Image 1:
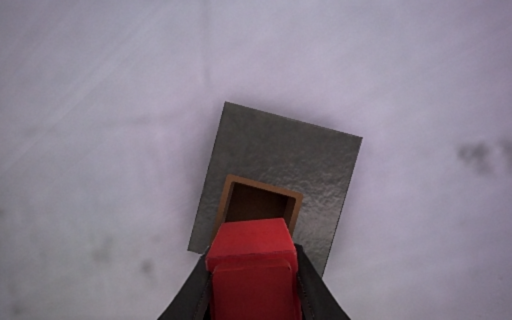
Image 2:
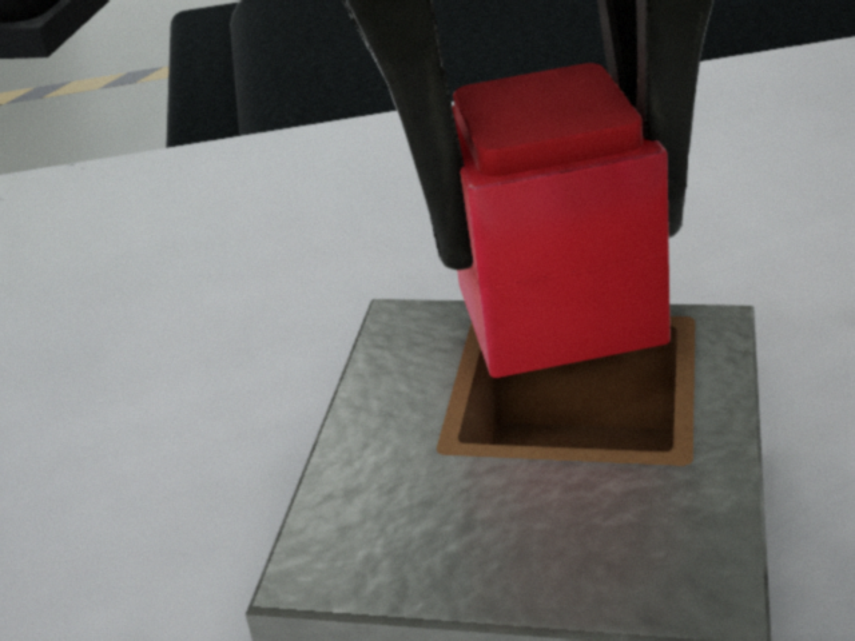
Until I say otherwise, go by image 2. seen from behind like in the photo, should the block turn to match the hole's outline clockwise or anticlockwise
clockwise
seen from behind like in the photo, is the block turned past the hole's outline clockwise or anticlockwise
anticlockwise
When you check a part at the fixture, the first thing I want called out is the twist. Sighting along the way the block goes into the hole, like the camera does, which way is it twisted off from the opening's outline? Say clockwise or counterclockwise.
counterclockwise
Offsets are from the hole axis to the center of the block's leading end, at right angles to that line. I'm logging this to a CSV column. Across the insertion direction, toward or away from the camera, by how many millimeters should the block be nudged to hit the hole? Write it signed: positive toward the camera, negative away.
13
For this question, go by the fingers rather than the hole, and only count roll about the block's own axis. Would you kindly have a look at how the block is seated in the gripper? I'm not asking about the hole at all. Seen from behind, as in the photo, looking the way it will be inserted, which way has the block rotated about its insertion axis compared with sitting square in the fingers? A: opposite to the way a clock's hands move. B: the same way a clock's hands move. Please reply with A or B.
A
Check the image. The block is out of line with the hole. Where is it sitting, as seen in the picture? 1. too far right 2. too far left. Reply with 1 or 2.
2
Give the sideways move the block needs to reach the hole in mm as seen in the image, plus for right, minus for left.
+2 mm
